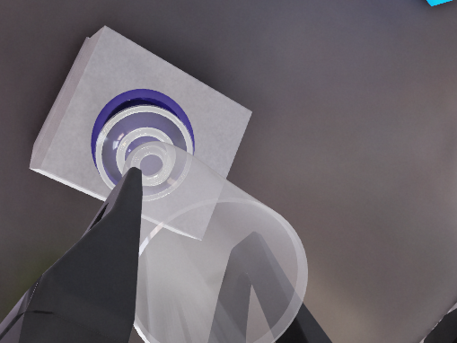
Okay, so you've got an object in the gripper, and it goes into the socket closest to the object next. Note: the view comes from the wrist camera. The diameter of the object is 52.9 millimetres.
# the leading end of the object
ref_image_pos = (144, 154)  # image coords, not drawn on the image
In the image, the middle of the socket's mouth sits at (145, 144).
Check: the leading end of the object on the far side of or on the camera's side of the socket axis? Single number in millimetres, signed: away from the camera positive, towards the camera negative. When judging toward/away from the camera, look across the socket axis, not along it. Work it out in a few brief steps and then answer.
Leading end at (144, 154), socket at (145, 144)
Gap along the axis ≈ 17.7 mm
Pushed straight in, it lands at (133, 154)
Its miss has a component of 12.5 px towards the camera
Scale that way ≈ 1.64 px/mm
Offset = 12.5 / 1.64 = 7.6 mm
Answer: -7.6

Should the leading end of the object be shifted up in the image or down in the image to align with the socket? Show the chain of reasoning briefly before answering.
Leading end at (144, 154), socket at (145, 144)
Gap along the axis ≈ 17.7 mm
Pushed straight in, it lands at (133, 154)
Its miss has a component of 9.1 px down in the image
Scale that way ≈ 1.76 px/mm
Offset = 9.1 / 1.76 = 5.2 mm
Answer: up

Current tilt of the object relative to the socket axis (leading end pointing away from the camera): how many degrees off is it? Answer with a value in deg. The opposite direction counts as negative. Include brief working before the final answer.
Leading end at (144, 154)
50 mm back along its center line: (159, 179)
If it were straight, that would be at (185, 152)
The difference has a component of 24.7 px towards the camera
At about 2.05 px/mm, that's 24.7 / 2.05 = 12.0 mm
Its back end leans asin(12.0 / 50) = 14° that way, so its leading end points away from the camera
Answer: +14

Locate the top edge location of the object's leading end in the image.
(142, 104)

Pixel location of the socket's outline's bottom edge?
(148, 191)

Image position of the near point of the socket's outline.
(99, 147)

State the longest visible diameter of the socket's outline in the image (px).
94 px

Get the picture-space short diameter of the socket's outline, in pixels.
87 px

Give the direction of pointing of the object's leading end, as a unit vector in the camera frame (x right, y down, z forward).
[-0.18, -0.26, 0.95]
